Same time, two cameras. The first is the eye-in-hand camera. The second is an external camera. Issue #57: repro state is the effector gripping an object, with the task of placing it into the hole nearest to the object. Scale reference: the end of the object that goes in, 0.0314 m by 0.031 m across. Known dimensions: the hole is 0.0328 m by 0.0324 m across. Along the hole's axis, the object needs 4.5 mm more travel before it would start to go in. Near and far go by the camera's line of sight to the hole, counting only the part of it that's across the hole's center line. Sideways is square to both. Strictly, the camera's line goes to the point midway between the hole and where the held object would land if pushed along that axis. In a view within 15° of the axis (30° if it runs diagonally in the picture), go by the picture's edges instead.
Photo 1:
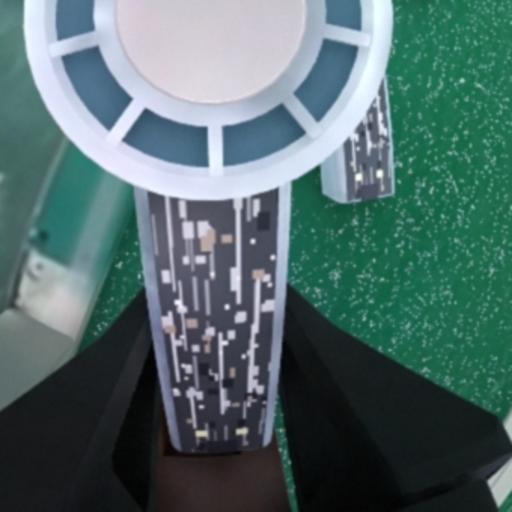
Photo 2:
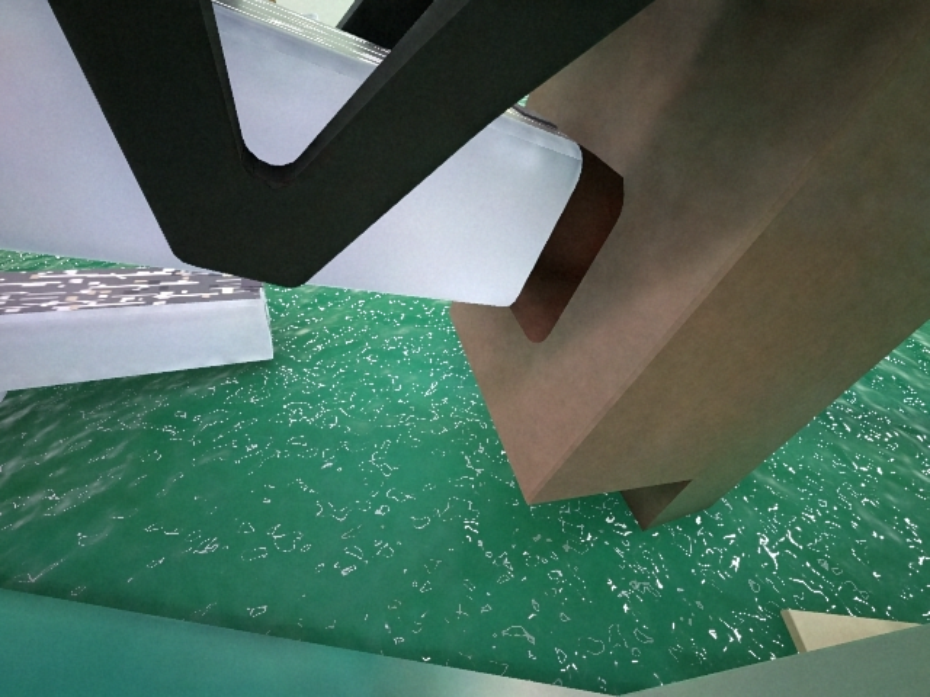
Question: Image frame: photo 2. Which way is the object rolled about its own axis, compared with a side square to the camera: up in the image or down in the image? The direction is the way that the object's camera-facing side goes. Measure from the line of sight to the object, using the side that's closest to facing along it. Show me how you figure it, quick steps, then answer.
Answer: Across its leading end, its midline runs from (480, 272) to (547, 118)
Square to the camera, that would run from (489, 281) to (533, 115)
So it's rolled about 18° down in the image
=> down

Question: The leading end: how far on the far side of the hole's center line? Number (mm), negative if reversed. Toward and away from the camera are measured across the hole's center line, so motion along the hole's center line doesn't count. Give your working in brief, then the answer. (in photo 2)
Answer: Photo 2: leading end at (509, 204), hole at (538, 234)
Photo 1: leading end at (219, 415), hole at (200, 419)
Let g be the gap along the axis, d the offset away from photo 2's camera, and s the offset downward in photo 2
s ≈ -4.1 mm
In photo 2 it looks 6.8 mm out along the axis: 0.83 g + 0.55 d + 0.02 s = 6.8
In photo 1 it looks 6.6 mm across the axis (right is positive): 0.95 d - 0.32 s = 6.6
Solving: g = 4.6 mm, d = 5.6 mm
=> +5.6

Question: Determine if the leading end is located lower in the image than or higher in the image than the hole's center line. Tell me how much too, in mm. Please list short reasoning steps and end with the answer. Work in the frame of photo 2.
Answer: Leading end at (509, 204), hole at (538, 234)
Gap along the axis ≈ 4.5 mm
Pushed straight in, it lands at (529, 209)
Its miss has a component of 22.1 px up in the image
Scale that way ≈ 5.45 px/mm
Offset = 22.1 / 5.45 = 4.1 mm
=> higher, 4.1 mm

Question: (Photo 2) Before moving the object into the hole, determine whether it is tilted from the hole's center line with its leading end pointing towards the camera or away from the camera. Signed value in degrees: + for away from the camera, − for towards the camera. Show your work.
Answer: Leading end at (509, 204)
50 mm back along its center line: (200, 124)
If it were straight, that would be at (203, 133)
The difference has a component of 2.8 px towards the camera
At about 1.59 px/mm, that's 2.8 / 1.59 = 1.8 mm
Its tail end leans asin(1.8 / 50) = 2° that way, so its leading end points away from the camera
=> +2

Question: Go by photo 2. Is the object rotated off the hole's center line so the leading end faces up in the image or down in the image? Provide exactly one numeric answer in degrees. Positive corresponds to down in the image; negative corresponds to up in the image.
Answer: +1

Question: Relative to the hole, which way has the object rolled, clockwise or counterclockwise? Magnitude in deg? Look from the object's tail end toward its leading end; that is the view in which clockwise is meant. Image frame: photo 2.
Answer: 0 degrees
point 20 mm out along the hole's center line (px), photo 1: (198, 382)
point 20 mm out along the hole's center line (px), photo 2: (441, 214)
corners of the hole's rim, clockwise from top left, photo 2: (540, 117), (639, 184), (537, 354), (482, 262)
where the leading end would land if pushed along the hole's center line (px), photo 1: (219, 423)

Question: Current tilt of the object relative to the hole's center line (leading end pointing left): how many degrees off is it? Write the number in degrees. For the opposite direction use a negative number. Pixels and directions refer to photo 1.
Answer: -1
